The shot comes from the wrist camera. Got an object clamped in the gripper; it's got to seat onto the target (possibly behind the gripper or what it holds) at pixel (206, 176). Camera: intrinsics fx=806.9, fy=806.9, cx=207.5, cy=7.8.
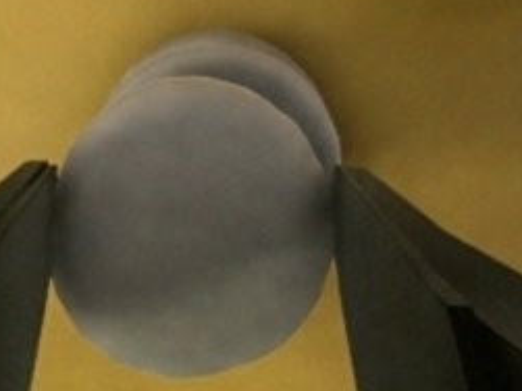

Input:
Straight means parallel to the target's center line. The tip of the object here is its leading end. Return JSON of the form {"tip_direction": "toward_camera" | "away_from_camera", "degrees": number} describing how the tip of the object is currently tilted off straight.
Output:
{"tip_direction": "away_from_camera", "degrees": 16}

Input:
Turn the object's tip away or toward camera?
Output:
toward

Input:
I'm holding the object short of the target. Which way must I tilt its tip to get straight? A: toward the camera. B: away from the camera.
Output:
A

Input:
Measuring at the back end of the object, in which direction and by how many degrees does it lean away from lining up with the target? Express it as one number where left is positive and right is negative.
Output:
-8°

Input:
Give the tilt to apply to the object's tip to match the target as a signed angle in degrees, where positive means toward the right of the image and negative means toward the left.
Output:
+8°

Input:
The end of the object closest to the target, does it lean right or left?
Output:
It leans left.
